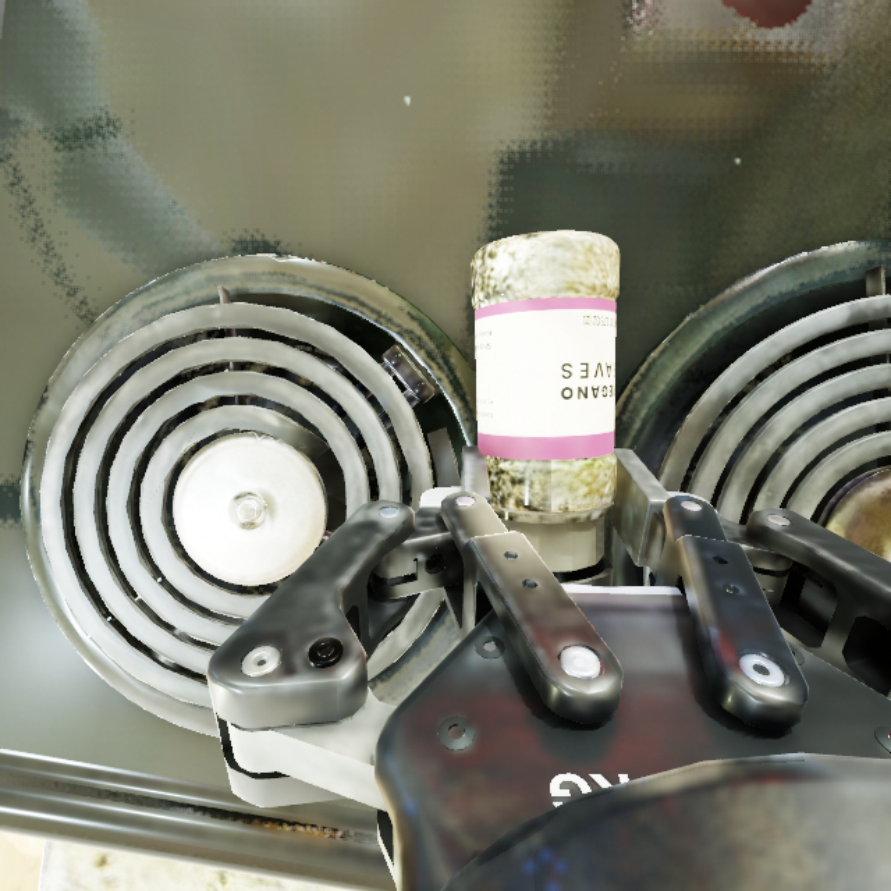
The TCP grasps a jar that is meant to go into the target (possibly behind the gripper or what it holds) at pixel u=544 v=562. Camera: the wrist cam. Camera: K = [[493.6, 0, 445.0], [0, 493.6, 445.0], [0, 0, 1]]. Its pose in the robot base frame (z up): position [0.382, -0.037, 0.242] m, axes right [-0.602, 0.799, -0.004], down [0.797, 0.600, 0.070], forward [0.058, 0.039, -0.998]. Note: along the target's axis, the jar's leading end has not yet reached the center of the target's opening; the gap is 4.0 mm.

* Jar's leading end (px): (545, 551)
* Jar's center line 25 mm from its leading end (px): (544, 478)
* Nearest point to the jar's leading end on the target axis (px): (544, 550)
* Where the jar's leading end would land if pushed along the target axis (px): (545, 562)

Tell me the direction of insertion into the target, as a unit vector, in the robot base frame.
[0.78, 0.63, 0.00]

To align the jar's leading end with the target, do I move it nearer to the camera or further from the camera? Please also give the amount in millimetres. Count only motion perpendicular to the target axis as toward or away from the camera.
Further, 0.1 mm

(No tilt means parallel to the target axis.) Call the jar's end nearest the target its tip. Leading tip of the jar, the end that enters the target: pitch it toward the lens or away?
Toward the lens

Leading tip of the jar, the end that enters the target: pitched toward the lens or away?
Away

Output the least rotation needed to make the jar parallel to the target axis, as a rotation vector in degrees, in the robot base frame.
[2, -3, 0]
